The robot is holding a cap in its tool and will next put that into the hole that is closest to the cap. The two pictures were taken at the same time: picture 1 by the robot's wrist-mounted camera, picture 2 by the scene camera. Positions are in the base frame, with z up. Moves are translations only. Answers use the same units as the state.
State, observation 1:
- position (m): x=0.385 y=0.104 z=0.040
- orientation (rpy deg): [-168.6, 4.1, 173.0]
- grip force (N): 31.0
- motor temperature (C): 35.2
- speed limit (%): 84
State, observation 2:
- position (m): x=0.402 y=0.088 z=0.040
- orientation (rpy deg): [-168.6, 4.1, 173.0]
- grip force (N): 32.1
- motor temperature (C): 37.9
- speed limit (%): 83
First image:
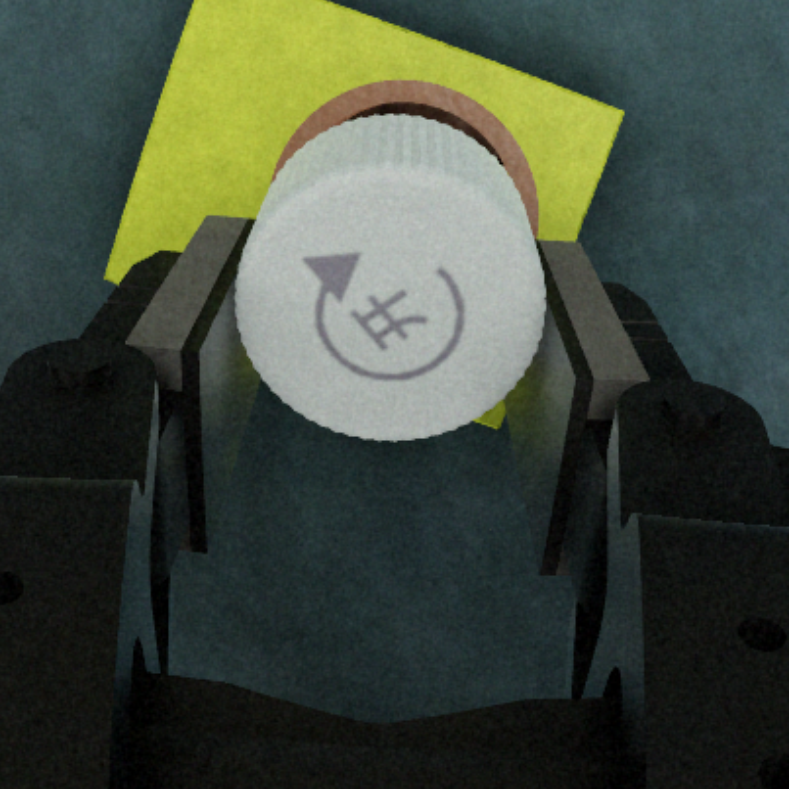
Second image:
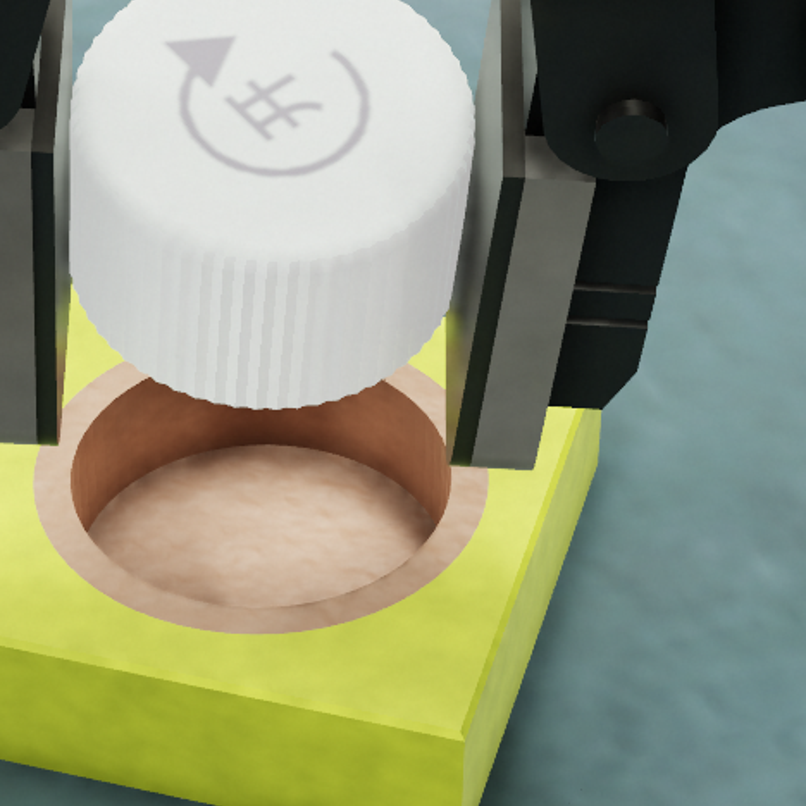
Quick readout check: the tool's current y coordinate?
0.088 m
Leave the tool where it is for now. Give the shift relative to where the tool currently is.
x=0.000 y=0.000 z=0.000
